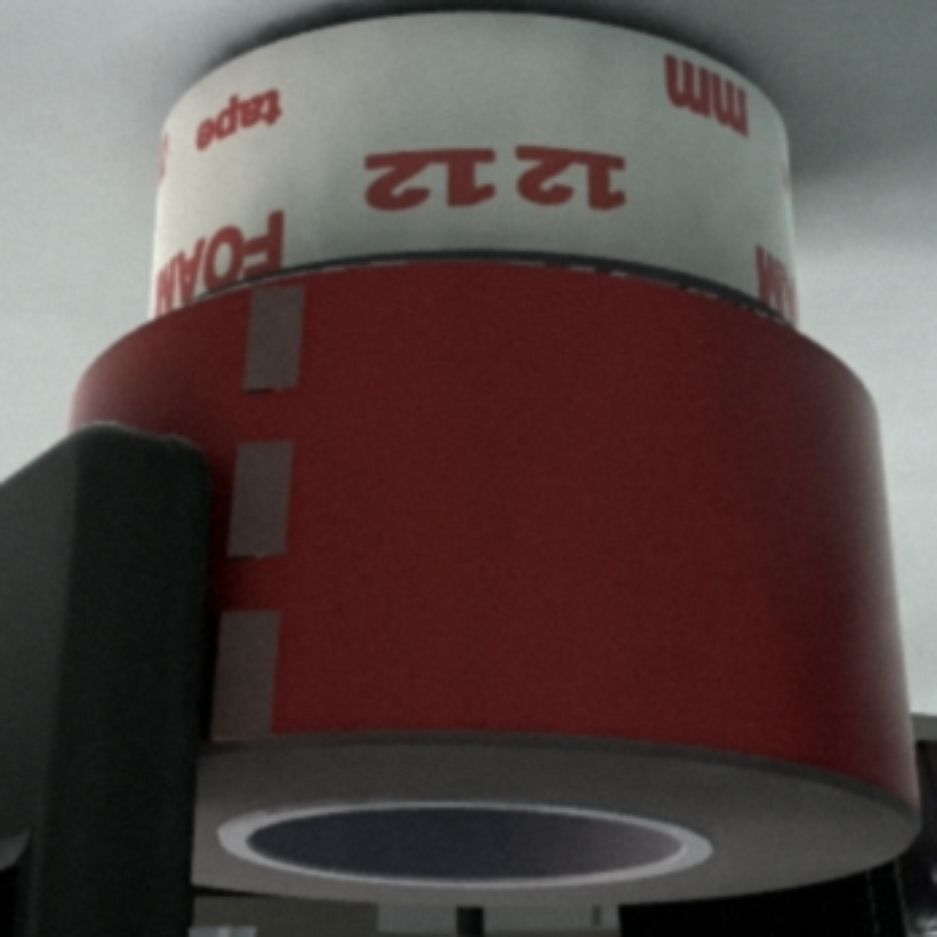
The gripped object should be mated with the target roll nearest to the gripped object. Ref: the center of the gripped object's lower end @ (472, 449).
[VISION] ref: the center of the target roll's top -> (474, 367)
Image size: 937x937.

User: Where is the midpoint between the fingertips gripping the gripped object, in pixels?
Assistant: (436, 563)

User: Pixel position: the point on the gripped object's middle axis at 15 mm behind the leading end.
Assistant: (468, 672)

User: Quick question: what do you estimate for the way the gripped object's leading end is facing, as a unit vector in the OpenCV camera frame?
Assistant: [0.02, -0.89, 0.46]

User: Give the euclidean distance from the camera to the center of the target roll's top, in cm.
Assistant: 11.6 cm

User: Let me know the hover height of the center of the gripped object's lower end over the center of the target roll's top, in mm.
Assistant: 7

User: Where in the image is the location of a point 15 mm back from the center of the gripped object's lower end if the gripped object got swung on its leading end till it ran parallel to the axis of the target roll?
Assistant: (472, 678)

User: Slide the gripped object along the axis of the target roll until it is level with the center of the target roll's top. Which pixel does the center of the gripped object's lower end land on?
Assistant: (472, 343)

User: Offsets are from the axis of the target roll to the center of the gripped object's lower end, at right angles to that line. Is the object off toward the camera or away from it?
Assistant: toward

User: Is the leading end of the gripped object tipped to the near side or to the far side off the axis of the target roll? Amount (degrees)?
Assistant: 8 deg to the far side

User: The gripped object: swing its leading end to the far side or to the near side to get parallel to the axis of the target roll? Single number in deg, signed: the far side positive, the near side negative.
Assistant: -8

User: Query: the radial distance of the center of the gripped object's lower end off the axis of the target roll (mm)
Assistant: 5
